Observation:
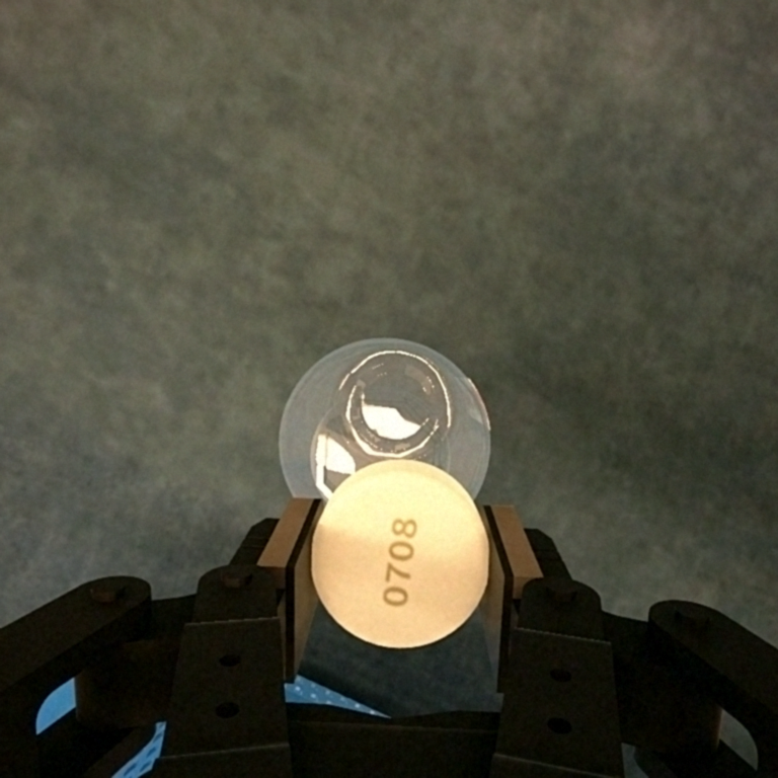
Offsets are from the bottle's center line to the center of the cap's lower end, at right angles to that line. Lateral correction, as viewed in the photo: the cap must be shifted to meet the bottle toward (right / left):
Left

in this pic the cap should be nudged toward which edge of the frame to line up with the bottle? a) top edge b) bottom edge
a

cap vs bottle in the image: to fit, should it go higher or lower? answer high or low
high

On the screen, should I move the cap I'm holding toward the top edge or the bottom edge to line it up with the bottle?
top
